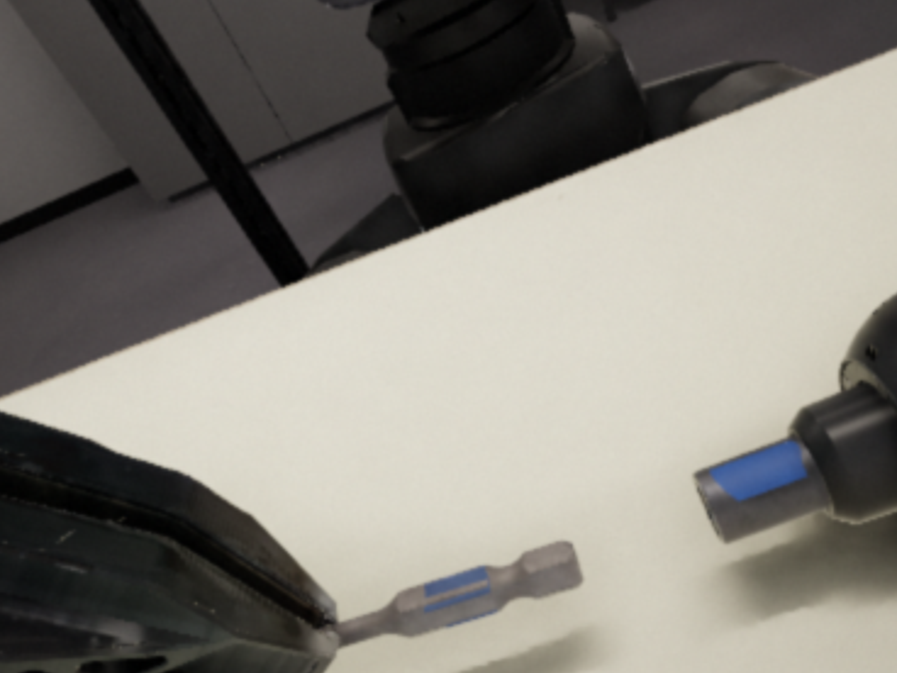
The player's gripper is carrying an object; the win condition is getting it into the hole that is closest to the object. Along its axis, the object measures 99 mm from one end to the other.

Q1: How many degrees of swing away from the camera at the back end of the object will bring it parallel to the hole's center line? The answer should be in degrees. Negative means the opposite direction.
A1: 4
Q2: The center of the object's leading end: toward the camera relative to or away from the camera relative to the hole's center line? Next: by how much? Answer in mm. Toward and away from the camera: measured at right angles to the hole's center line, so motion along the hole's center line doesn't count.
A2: Can't tell exactly from this view: somewhere between 6.0 mm toward and 15.0 mm away. A closer look or another angle would help.
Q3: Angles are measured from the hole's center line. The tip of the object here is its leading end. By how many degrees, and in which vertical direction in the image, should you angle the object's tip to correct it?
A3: 3° up
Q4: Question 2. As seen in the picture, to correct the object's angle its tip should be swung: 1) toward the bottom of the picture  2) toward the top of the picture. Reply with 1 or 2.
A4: 2
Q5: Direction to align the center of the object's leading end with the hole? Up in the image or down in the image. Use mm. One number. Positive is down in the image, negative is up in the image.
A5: -0.6
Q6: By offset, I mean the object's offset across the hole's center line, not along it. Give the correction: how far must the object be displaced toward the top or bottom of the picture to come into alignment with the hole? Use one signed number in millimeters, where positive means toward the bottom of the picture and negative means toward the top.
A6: -0.6 mm
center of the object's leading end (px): (578, 561)
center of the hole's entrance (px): (707, 509)
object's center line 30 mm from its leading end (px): (376, 623)
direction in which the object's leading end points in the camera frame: [0.94, -0.32, -0.09]
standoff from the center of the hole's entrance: 19.1 mm
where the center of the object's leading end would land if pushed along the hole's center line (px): (709, 513)
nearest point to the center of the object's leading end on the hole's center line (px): (576, 557)
